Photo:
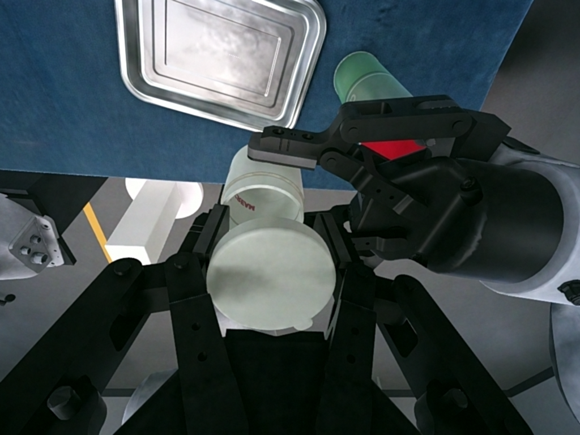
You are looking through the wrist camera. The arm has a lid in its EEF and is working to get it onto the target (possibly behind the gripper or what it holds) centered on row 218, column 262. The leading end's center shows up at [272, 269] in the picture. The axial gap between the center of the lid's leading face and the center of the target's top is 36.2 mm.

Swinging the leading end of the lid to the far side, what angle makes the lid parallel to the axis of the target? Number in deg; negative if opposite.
-15
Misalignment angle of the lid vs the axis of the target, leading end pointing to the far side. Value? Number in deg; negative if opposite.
+15
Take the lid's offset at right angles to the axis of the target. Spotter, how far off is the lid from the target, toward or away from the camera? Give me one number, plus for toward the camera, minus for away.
+3.1 mm
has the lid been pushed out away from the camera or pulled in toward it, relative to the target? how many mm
pulled in toward the camera, 3.1 mm
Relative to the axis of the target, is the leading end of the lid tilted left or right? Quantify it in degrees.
2° left
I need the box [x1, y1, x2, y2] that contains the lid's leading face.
[210, 216, 331, 313]
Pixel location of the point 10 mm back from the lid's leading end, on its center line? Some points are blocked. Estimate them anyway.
[272, 285]
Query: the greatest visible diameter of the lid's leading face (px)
121
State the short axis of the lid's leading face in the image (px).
97
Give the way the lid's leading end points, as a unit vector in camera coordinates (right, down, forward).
[-0.07, -0.46, 0.89]
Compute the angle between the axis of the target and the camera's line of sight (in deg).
43
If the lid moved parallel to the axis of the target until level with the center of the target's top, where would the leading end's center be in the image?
[273, 215]
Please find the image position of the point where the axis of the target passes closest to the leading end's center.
[258, 273]
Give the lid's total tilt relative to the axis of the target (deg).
15
